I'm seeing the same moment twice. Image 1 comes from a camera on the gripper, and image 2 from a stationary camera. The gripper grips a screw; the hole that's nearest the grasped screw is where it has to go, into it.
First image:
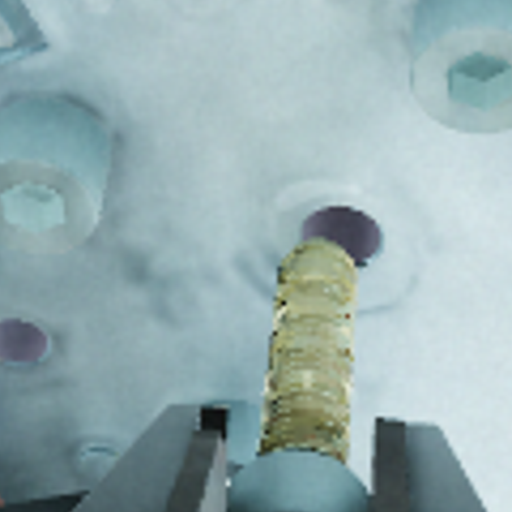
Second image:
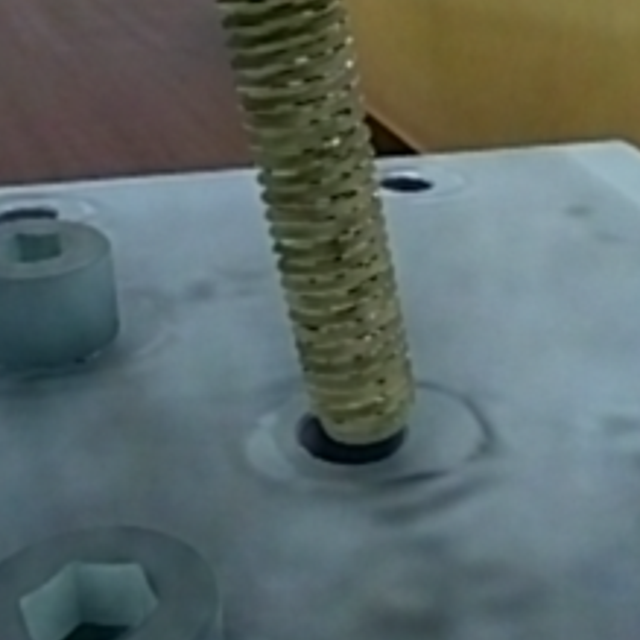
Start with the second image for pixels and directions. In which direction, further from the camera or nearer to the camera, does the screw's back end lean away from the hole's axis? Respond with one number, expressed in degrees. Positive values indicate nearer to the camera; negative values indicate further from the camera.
-1
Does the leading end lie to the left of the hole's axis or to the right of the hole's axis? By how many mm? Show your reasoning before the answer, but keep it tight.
Leading end at x=369, y=422, hole at x=352, y=431
Gap along the axis ≈ 2.4 mm
Pushed straight in, it lands at x=368, y=449
Its miss has a component of 17.2 px to the right
Scale that way ≈ 13.19 px/mm
Offset = 17.2 / 13.19 = 1.3 mm
Answer: right, 1.3 mm
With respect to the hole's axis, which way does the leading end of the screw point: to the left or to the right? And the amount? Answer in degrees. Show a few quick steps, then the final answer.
Leading end at x=369, y=422
20 mm back along its center line: x=316, y=166
If it were straight, that would be at x=375, y=165
The difference has a component of 59.0 px to the left
At about 15.39 px/mm, that's 59.0 / 15.39 = 3.8 mm
Its back end leans asin(3.8 / 20) = 11° that way, so its leading end points to the right
Answer: right, 11°
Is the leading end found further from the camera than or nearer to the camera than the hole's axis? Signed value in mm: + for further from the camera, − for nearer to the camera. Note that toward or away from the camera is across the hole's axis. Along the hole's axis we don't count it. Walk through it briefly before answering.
The second image: leading end at x=369, y=422, hole at x=352, y=431
The first image: leading end at x=316, y=265, hole at x=340, y=238
Let g be the gap along the axis, d the offset away from the second image's camera, and s the offset to the right in the second image
s ≈ 1.3 mm
In the second image it looks 0.7 mm out along the axis: 0.83 g + 0.56 d - 0.01 s = 0.7
In the first image it looks -2.1 mm across the axis (right is positive): 0.99 d + 0.12 s = -2.1
Solving: g = 2.4 mm, d = -2.3 mm
Answer: -2.3
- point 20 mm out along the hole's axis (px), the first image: x=329, y=394
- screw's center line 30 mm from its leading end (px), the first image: x=300, y=465
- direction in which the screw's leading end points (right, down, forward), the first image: [0.08, -0.42, 0.91]
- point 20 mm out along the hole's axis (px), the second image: x=355, y=186
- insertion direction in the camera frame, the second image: [-0.06, 0.88, 0.47]
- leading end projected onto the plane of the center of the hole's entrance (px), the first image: x=318, y=248
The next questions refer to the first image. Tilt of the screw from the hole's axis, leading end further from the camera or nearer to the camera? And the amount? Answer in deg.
further, 11°
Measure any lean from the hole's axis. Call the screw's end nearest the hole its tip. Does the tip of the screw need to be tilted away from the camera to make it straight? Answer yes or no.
no
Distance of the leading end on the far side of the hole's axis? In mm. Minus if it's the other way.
1.6
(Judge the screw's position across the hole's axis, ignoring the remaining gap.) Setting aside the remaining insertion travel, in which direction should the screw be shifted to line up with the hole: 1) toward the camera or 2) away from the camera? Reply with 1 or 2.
1
